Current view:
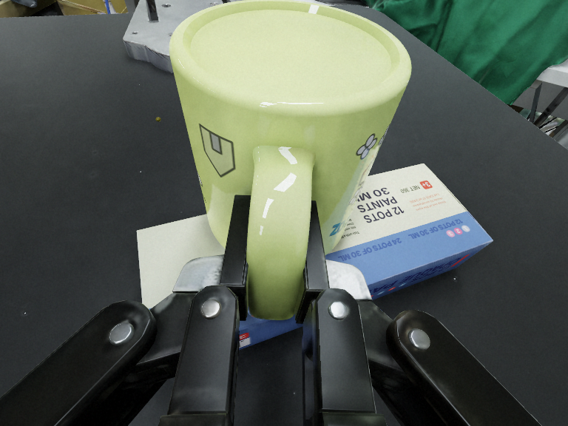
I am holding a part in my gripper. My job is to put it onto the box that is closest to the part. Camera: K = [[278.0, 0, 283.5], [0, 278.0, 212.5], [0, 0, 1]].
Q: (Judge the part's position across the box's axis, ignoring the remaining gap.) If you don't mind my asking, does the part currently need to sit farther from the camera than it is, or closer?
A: closer

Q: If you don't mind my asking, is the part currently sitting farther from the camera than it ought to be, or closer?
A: farther

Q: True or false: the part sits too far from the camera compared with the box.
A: True

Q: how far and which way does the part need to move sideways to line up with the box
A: 31.2 mm right

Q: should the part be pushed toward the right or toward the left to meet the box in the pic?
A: toward the right
